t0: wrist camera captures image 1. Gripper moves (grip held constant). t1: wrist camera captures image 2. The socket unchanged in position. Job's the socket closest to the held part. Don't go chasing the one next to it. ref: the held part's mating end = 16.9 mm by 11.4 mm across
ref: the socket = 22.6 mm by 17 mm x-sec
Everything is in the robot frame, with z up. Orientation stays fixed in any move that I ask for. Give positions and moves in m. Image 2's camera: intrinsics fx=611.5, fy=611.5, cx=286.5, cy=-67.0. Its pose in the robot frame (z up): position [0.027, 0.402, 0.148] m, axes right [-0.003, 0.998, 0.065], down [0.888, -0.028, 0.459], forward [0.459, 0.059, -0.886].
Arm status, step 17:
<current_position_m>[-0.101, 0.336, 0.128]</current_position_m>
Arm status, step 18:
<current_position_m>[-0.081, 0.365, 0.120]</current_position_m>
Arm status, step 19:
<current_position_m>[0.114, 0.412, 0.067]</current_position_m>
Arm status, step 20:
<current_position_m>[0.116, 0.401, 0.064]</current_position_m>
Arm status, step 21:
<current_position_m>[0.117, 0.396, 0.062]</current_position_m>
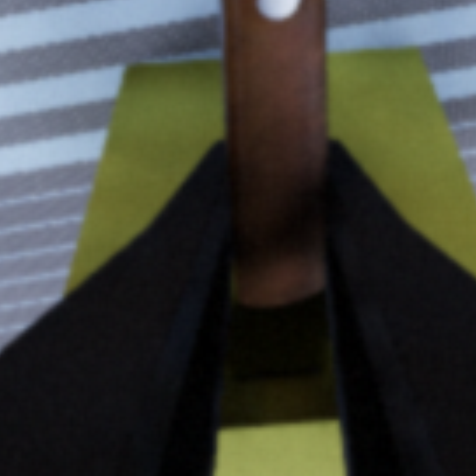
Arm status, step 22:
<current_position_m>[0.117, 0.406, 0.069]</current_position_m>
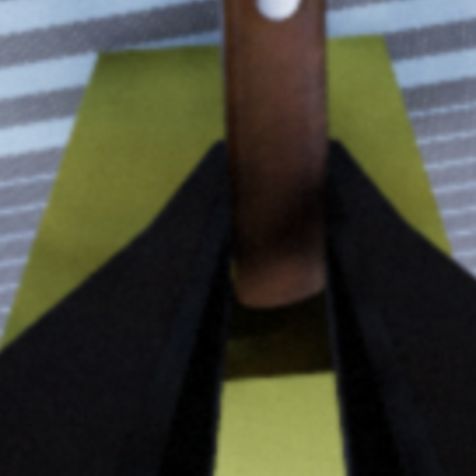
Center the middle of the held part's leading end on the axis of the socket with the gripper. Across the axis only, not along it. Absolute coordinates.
[0.117, 0.396, 0.069]

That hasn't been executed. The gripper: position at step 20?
[0.116, 0.401, 0.064]
